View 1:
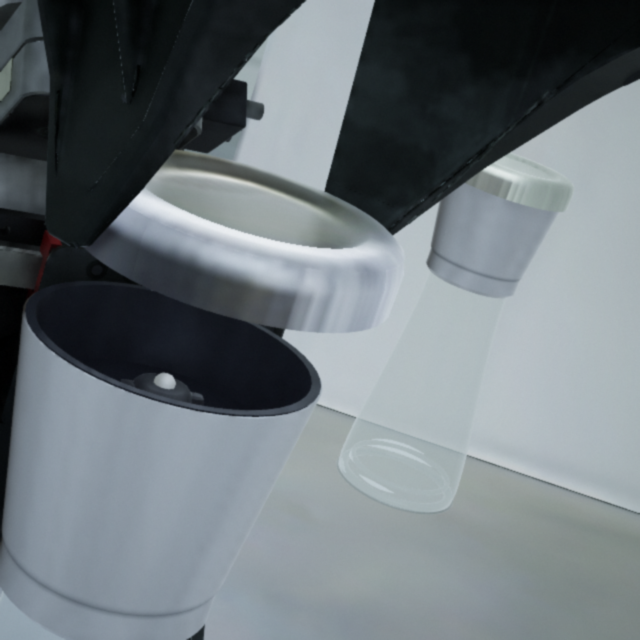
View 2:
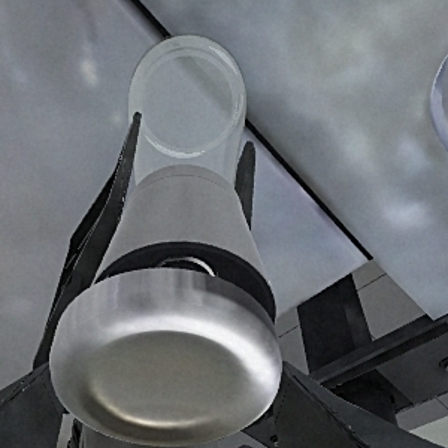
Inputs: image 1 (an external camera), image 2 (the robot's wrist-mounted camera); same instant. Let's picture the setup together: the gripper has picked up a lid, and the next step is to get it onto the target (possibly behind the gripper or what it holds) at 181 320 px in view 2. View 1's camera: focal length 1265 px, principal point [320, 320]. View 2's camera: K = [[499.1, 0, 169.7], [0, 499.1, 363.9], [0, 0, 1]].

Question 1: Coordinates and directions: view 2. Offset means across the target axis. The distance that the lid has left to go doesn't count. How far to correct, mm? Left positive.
-4 mm

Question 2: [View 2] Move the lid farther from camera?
Yes

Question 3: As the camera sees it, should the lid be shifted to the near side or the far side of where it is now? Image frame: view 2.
the far side
